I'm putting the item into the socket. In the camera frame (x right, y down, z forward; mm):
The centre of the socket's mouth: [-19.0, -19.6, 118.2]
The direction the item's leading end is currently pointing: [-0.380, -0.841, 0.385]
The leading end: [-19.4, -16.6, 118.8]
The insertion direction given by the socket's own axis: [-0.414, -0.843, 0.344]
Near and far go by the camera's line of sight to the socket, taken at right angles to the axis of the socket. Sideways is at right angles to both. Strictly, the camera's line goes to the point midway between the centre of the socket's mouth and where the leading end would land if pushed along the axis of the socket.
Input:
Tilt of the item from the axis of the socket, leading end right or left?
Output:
right
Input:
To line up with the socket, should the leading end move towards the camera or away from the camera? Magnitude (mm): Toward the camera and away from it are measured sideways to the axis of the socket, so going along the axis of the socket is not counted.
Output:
1.6 mm towards
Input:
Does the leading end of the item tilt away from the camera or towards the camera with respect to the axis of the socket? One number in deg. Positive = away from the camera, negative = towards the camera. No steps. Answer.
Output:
2
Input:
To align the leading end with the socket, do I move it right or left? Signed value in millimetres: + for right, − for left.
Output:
1.5
